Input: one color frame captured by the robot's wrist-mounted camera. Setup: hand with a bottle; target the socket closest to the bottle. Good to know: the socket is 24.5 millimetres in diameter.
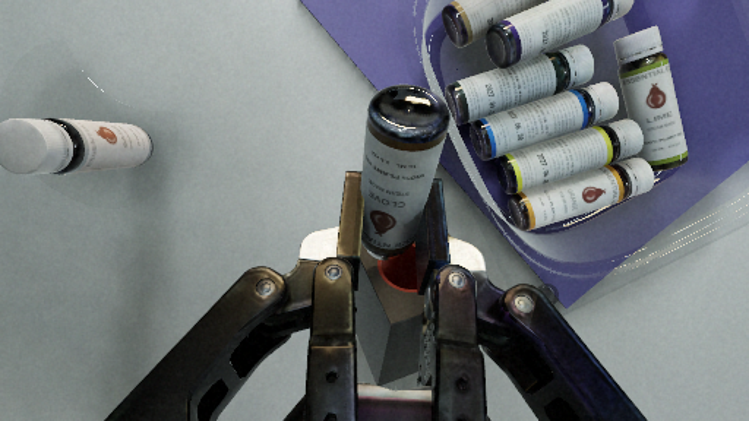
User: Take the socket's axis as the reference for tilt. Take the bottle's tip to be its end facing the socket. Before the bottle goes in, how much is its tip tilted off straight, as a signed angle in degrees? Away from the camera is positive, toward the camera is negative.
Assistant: +7°
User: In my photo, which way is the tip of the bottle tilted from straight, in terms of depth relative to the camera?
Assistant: Away from the camera
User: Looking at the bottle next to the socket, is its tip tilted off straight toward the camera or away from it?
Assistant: Its tip is tilted off away from the camera.
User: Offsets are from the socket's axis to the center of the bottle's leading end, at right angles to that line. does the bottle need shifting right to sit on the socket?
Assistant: yes
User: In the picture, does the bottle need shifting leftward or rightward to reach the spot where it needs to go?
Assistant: It needs shifting rightward.
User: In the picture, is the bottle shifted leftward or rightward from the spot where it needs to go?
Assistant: It's shifted leftward.
